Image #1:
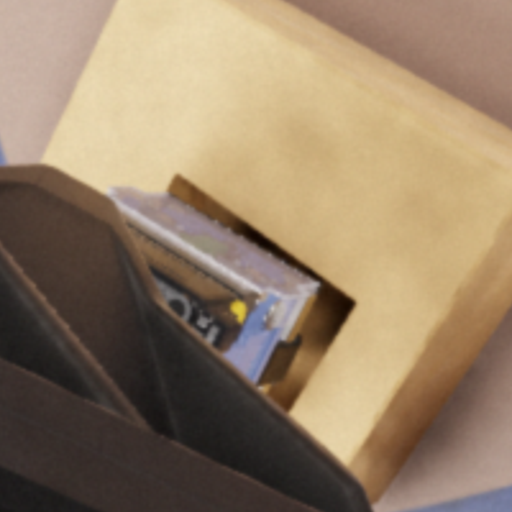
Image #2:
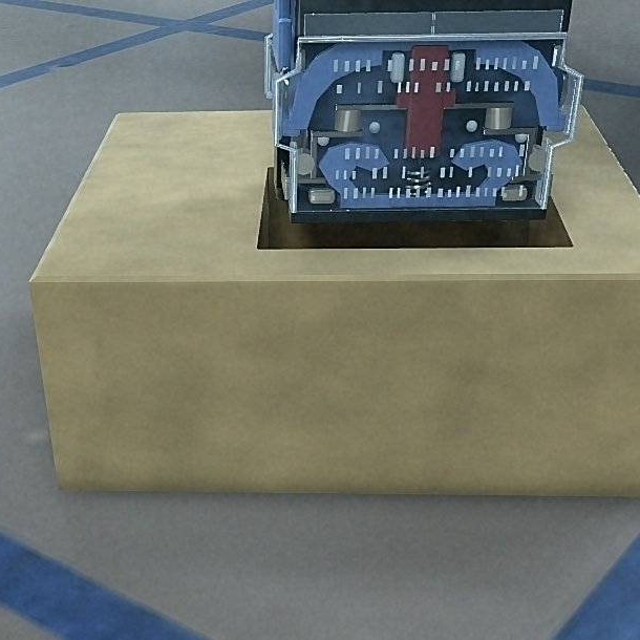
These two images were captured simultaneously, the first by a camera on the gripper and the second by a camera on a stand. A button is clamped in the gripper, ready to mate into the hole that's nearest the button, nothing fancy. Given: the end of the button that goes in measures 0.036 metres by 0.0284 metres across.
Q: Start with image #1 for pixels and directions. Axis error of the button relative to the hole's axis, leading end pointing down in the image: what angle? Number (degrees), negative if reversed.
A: 1
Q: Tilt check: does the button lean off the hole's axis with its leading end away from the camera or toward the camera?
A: away
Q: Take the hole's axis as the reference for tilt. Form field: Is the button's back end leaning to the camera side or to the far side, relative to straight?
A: The back end leans 3° to the camera side.
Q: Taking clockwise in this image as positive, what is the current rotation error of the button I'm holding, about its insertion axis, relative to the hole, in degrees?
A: -5°
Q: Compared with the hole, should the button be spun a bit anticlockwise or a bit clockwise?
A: clockwise
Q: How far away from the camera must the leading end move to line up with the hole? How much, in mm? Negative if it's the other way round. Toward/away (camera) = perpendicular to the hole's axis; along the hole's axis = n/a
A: -0.6
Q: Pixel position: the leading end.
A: [209, 307]
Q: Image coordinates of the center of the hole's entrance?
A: [218, 308]
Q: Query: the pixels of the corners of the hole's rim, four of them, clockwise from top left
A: [176, 171], [357, 302], [264, 453], [101, 314]
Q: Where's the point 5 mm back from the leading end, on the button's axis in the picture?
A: [194, 310]
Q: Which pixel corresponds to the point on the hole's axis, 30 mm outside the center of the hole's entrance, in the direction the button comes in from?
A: [117, 328]
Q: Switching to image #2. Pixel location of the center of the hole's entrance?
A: [406, 203]
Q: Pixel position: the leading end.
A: [401, 189]
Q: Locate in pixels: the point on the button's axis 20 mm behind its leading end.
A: [413, 30]
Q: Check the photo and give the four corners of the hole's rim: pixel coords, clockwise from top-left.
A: [267, 167], [536, 163], [574, 247], [256, 249]
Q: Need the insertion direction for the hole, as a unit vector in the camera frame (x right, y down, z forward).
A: [0.04, 0.82, 0.57]
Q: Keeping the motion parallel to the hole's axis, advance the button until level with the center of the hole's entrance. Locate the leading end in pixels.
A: [401, 203]
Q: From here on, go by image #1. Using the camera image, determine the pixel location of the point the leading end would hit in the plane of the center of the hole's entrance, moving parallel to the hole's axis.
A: [215, 306]
